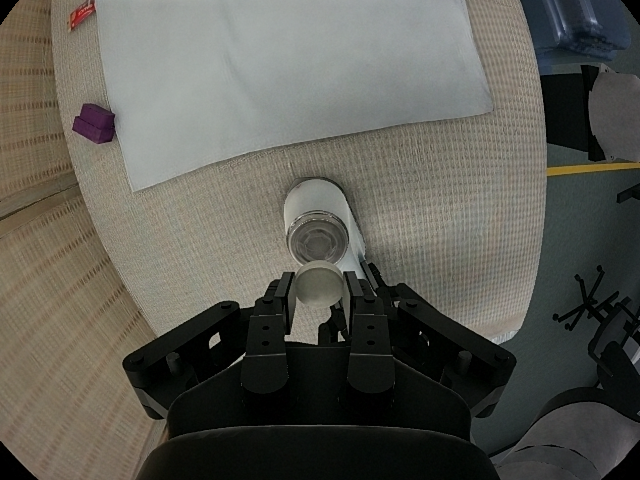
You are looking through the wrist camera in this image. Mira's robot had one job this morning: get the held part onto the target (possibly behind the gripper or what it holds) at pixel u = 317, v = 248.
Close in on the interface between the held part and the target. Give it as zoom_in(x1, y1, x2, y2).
zoom_in(260, 210, 390, 340)
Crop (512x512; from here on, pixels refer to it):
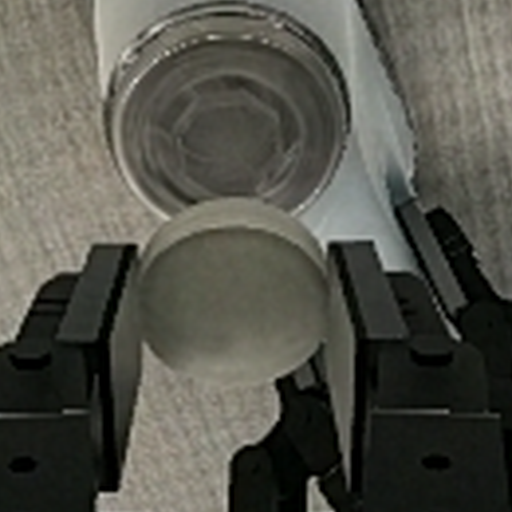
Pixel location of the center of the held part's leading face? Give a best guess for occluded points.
[233, 282]
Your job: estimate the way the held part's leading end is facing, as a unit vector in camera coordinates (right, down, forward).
[-0.01, -0.40, 0.92]
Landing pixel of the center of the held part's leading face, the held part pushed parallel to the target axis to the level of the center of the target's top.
[227, 121]
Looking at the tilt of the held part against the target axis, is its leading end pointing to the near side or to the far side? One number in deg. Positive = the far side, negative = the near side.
0
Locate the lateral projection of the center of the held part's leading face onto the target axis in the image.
[234, 317]
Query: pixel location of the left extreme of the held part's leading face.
[137, 284]
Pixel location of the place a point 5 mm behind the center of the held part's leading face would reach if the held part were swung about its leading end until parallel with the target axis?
[233, 300]
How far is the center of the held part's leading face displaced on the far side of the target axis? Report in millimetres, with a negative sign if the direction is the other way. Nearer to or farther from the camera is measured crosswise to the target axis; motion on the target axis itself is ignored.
-7
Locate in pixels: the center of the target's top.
[228, 151]
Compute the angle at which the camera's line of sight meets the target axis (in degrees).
26
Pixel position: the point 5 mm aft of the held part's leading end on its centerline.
[233, 299]
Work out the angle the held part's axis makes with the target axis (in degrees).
1
